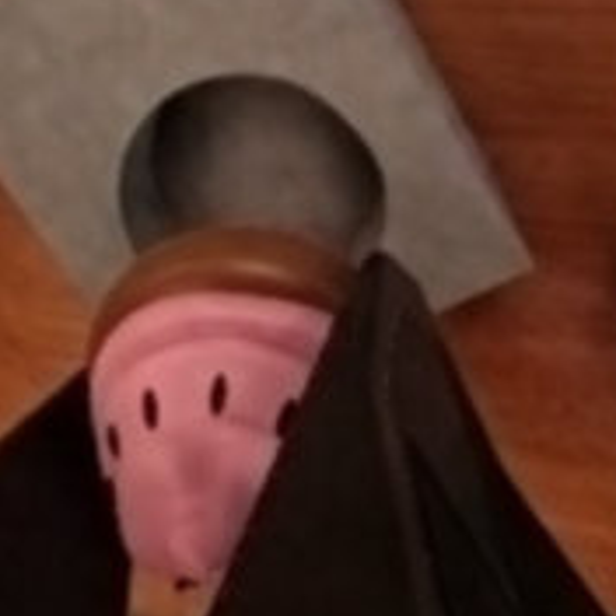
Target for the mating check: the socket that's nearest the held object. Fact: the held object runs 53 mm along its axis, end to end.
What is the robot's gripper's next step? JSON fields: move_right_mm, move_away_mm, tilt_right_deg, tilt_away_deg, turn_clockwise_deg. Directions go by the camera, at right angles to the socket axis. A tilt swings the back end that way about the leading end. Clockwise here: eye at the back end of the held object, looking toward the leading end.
{"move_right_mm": -9.3, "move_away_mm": -6.0, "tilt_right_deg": -1, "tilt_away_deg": -9, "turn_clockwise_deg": 0}
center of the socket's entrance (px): [248, 206]
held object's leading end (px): [276, 281]
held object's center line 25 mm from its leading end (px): [251, 386]
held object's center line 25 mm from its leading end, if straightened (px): [255, 365]
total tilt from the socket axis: 9°
